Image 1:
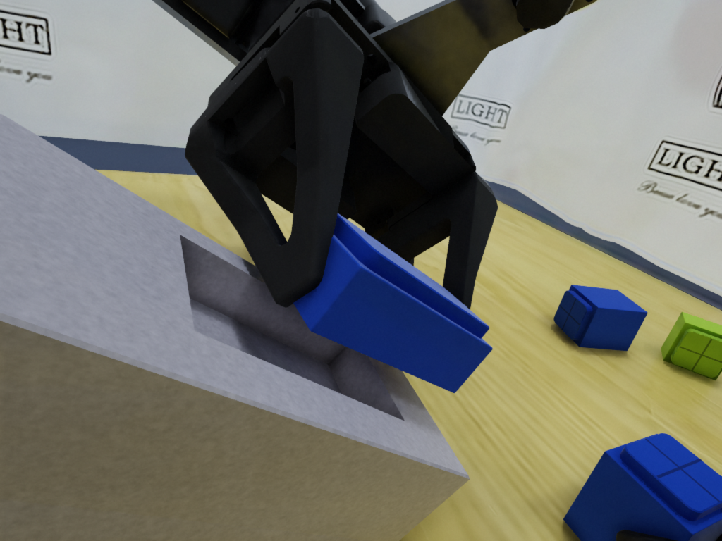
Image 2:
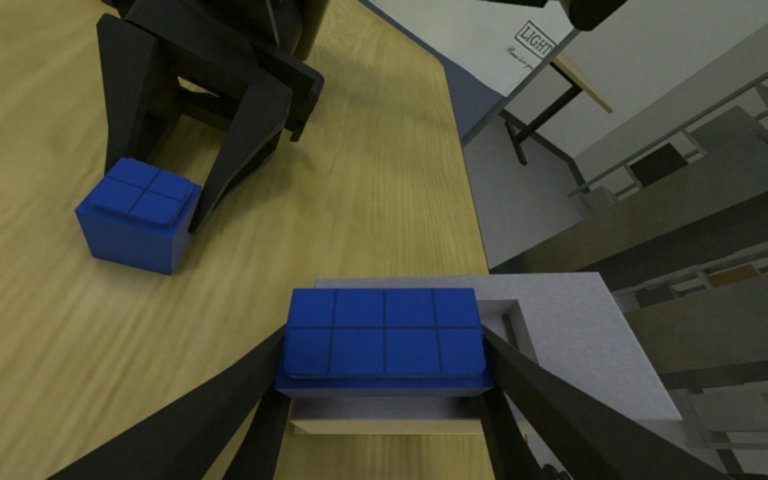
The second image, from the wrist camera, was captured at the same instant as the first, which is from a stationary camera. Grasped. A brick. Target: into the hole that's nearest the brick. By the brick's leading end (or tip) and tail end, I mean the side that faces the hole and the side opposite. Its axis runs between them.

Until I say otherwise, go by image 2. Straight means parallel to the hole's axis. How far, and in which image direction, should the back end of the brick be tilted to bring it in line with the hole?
4° to the left
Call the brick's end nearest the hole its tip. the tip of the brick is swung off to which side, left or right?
left
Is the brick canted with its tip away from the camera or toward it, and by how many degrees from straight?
Tip away from the camera, 5°
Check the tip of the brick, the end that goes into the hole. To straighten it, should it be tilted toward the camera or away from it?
Toward the camera
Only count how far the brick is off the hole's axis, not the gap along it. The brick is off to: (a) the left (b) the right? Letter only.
a
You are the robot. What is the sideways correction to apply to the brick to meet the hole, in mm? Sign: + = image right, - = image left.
+23 mm
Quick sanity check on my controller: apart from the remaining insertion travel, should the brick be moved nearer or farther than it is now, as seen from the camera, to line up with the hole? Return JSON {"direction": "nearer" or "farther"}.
{"direction": "farther"}
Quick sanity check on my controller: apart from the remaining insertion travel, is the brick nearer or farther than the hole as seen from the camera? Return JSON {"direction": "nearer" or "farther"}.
{"direction": "nearer"}
